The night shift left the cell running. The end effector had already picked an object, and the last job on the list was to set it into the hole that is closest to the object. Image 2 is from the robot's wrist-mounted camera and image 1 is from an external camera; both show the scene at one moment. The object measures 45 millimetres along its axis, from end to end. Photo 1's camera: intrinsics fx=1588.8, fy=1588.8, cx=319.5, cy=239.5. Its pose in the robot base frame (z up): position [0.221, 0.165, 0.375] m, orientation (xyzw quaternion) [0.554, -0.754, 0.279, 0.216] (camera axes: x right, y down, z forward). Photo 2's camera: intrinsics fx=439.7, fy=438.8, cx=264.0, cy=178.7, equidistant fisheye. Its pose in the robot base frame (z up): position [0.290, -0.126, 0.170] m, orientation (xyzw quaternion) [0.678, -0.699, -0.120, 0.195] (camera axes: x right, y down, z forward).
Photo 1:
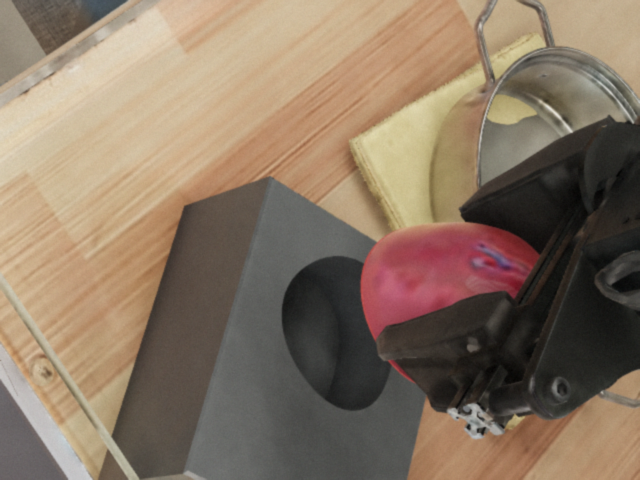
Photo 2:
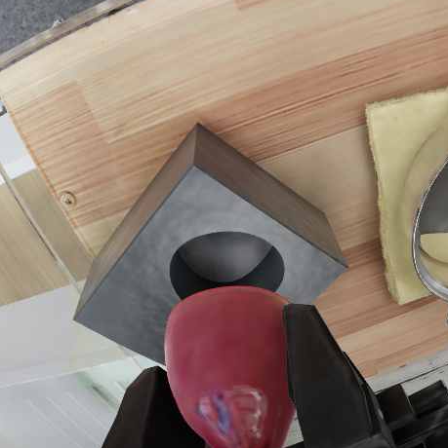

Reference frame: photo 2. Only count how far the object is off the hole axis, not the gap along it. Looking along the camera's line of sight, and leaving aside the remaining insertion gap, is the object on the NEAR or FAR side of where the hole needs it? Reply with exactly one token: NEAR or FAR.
NEAR
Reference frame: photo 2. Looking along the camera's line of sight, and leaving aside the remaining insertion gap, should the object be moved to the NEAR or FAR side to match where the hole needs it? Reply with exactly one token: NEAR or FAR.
FAR
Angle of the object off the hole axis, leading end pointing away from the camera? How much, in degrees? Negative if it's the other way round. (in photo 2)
-1
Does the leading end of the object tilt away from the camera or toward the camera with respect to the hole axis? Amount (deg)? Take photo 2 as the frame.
Toward, 1°
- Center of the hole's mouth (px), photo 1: (343, 331)
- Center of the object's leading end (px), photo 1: (420, 305)
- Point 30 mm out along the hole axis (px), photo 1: (416, 315)
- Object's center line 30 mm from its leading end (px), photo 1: (503, 290)
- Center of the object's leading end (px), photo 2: (233, 336)
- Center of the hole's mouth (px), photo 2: (226, 279)
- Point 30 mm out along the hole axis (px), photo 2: (230, 337)
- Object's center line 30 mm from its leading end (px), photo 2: (240, 417)
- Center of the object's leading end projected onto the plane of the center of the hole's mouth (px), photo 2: (228, 274)
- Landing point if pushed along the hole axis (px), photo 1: (342, 323)
